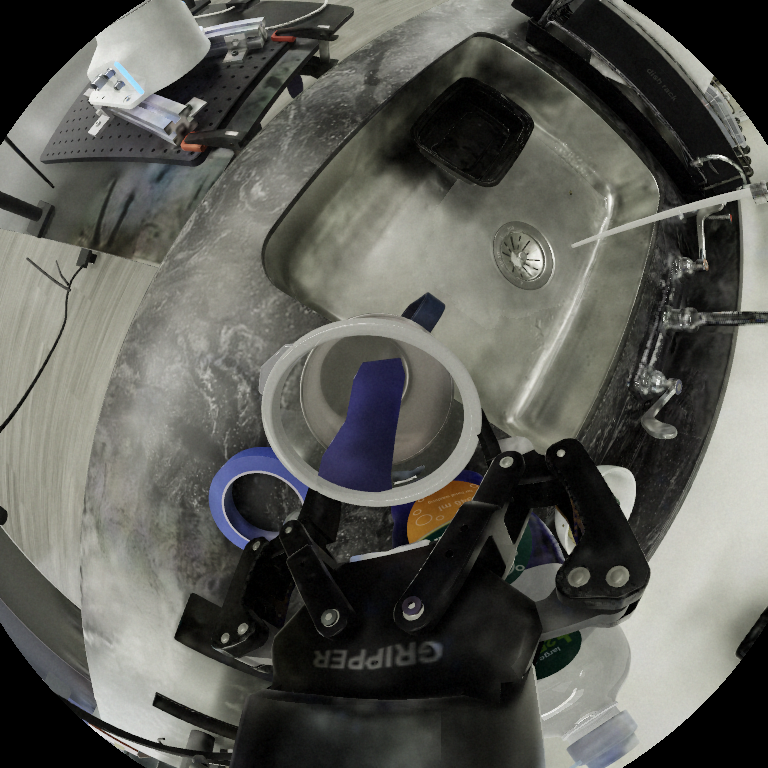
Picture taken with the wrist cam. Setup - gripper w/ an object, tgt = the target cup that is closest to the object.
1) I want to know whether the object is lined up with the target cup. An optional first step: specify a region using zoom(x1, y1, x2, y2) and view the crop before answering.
zoom(200, 220, 570, 590)
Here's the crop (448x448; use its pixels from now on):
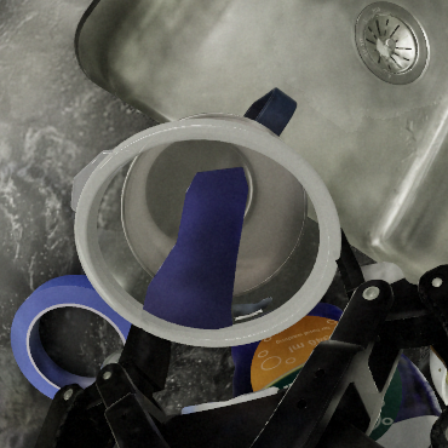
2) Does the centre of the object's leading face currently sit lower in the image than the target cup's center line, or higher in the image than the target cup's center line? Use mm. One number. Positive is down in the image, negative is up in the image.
9.5
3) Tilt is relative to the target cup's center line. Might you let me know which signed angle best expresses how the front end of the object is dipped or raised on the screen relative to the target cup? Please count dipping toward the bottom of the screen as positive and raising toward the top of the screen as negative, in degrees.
-21°
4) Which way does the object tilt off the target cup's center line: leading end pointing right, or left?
right
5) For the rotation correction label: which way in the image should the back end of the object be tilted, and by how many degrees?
Right, 10°
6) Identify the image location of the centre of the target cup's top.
[216, 209]
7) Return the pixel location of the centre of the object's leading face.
[203, 251]
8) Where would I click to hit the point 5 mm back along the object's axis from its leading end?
[201, 260]
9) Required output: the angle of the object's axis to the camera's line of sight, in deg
36 degrees
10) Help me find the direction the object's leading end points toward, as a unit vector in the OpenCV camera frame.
[0.05, -0.46, 0.89]
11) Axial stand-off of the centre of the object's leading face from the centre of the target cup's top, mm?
Hard to tell when looking along the axis: probably 28 to 46 mm. A look from the side would help.
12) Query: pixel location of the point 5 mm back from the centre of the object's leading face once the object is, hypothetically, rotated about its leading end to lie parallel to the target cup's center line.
[204, 255]
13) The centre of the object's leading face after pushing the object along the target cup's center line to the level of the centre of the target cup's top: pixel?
[196, 230]
